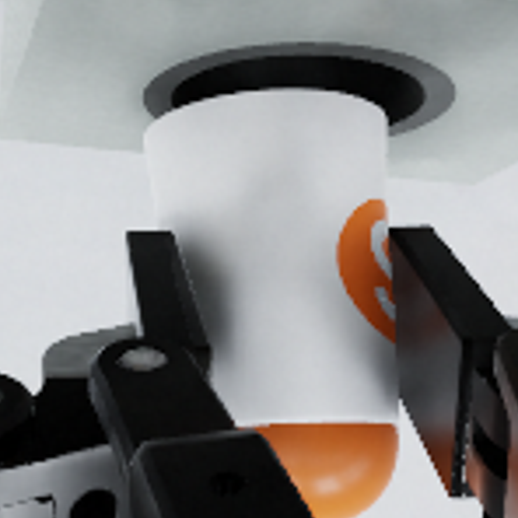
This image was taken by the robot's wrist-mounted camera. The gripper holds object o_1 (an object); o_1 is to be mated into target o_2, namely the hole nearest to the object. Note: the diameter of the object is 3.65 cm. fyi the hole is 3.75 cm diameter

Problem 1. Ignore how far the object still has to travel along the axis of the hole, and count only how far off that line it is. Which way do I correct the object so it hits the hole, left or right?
right
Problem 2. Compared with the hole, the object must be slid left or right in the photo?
Right
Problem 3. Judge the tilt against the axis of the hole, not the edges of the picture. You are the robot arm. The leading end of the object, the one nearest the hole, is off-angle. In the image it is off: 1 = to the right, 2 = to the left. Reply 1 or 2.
2
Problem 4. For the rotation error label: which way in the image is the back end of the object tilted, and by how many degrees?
Right, 4°
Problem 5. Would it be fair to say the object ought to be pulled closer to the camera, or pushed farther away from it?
pulled
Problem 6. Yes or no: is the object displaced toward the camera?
No
